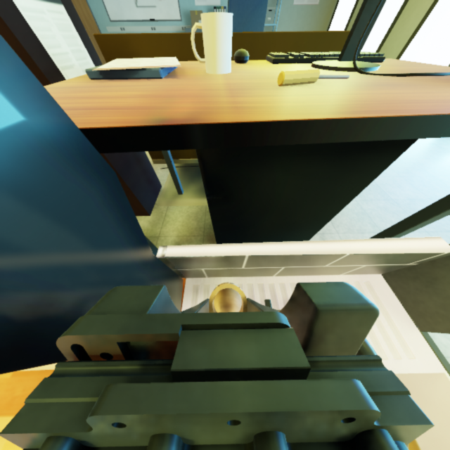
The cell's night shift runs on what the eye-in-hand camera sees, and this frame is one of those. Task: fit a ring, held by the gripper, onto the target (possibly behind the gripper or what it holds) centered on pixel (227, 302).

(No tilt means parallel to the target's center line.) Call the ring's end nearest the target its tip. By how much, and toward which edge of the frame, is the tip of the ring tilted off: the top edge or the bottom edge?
16° toward the top edge
